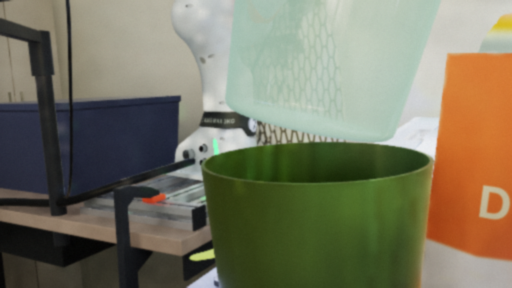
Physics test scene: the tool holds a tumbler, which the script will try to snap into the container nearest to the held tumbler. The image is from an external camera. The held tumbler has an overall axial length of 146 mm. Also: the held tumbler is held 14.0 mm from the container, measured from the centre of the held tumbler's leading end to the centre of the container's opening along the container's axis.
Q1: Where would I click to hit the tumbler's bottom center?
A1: [307, 122]
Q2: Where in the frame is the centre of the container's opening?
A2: [313, 158]
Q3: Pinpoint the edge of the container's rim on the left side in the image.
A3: [206, 161]
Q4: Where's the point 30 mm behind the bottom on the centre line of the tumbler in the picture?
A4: [328, 25]
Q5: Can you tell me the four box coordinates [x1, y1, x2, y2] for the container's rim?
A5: [205, 142, 429, 184]
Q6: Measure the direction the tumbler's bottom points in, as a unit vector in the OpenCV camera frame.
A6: [-0.19, 0.96, 0.19]
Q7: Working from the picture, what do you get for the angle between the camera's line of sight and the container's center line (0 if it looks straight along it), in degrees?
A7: 79.7 deg
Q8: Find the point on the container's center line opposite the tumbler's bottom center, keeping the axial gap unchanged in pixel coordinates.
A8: [312, 118]
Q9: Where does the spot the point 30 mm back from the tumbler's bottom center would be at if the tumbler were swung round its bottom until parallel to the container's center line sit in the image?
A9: [304, 24]
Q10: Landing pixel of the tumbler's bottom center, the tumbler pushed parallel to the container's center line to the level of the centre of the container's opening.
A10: [308, 165]
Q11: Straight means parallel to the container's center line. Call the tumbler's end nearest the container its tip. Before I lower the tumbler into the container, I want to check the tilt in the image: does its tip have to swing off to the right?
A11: Yes
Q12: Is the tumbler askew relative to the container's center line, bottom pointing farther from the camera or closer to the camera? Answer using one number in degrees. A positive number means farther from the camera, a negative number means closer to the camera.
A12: 1.3
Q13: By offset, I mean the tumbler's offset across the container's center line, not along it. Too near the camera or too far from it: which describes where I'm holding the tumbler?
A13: Too near the camera.
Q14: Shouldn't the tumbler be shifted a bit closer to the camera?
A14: No
